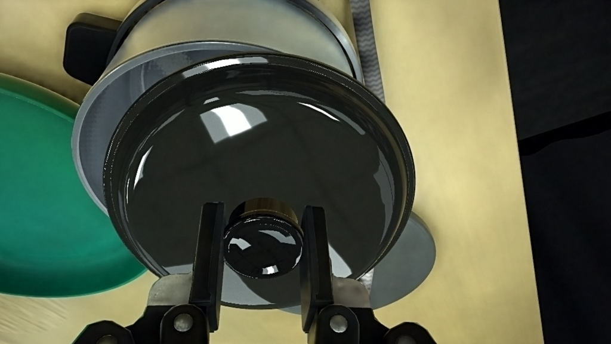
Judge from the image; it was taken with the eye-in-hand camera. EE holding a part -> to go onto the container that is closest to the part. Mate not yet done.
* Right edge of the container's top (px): (373, 187)
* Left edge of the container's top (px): (72, 166)
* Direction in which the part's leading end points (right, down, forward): [-0.07, -0.54, 0.84]
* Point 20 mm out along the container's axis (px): (225, 214)
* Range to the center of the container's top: 18.8 cm
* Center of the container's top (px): (229, 177)
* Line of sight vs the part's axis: 37°
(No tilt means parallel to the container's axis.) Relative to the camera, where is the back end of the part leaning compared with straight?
Toward the camera
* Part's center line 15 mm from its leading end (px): (263, 225)
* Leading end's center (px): (263, 201)
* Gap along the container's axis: 12.6 mm
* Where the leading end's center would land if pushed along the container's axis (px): (264, 178)
